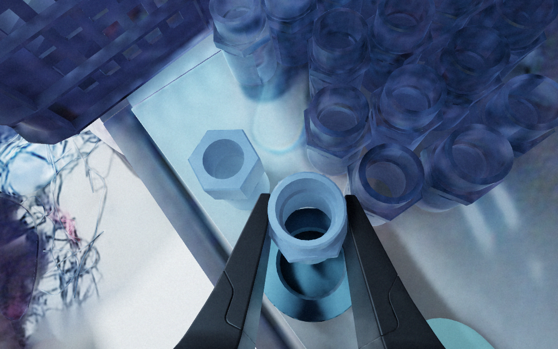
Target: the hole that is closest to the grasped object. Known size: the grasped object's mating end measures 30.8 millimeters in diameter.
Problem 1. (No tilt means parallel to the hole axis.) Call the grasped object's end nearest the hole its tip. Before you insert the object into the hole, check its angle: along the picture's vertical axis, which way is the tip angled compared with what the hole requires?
Down
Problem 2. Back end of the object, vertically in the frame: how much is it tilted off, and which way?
2°, up
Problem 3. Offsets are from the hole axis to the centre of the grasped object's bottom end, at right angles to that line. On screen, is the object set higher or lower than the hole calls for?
higher
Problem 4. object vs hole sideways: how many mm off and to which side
1 mm, left
